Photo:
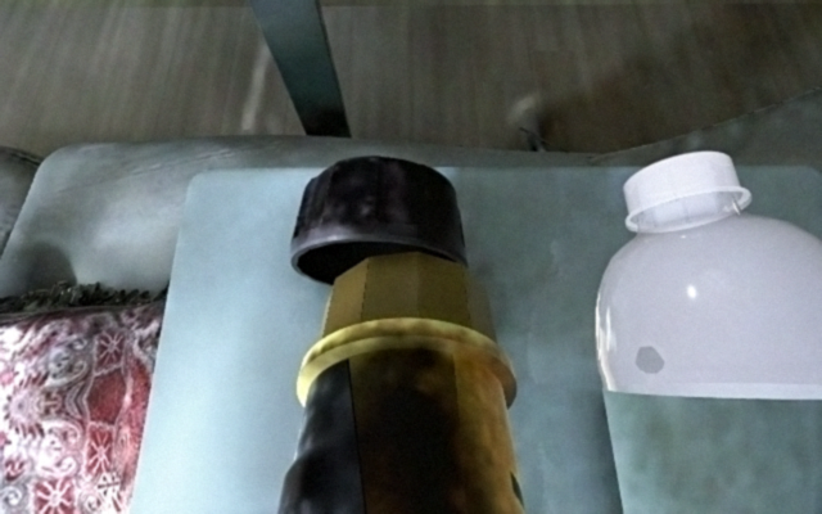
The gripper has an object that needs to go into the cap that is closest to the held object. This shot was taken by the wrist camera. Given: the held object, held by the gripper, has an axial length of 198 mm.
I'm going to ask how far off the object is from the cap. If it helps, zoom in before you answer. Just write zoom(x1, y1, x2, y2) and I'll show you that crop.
zoom(210, 104, 620, 514)
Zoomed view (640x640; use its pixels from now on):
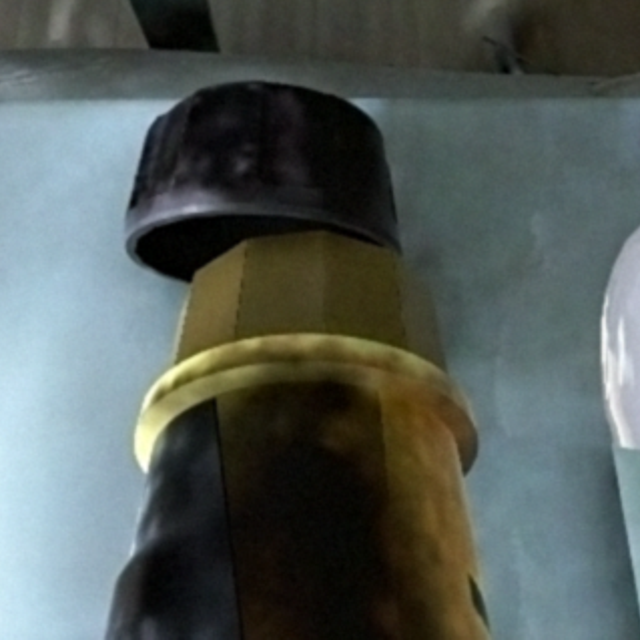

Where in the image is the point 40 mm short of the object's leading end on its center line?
[305, 566]

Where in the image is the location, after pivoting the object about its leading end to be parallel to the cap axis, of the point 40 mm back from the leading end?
[302, 574]

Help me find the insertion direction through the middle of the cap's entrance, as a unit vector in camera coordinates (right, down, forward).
[0.02, -0.94, 0.34]

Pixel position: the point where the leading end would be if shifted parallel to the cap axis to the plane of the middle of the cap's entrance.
[309, 263]

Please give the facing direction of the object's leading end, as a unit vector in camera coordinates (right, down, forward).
[0.00, -0.67, 0.74]

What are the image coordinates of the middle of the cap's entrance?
[264, 261]

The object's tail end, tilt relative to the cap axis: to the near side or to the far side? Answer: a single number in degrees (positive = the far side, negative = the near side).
-28

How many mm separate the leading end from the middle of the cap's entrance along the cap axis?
12 mm

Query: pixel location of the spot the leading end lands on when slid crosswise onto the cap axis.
[261, 322]

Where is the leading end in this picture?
[307, 323]

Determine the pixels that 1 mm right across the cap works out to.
5.3
